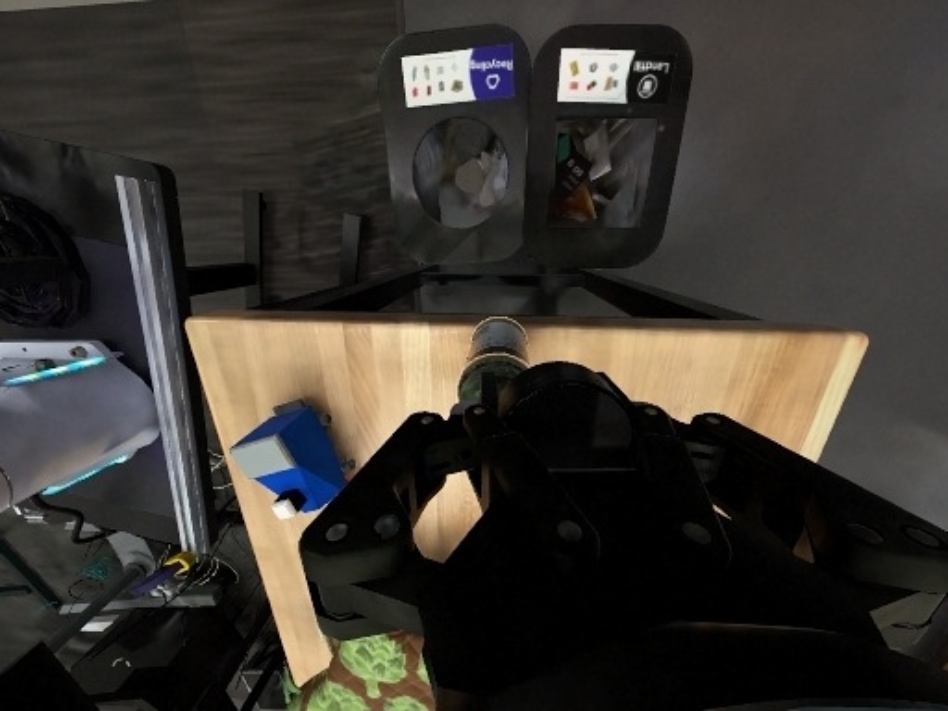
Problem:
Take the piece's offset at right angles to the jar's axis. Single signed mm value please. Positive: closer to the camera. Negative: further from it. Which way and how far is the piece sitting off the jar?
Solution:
11.6
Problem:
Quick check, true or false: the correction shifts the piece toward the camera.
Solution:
False
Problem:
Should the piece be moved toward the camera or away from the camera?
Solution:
away from the camera
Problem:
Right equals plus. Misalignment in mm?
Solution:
26.1 mm
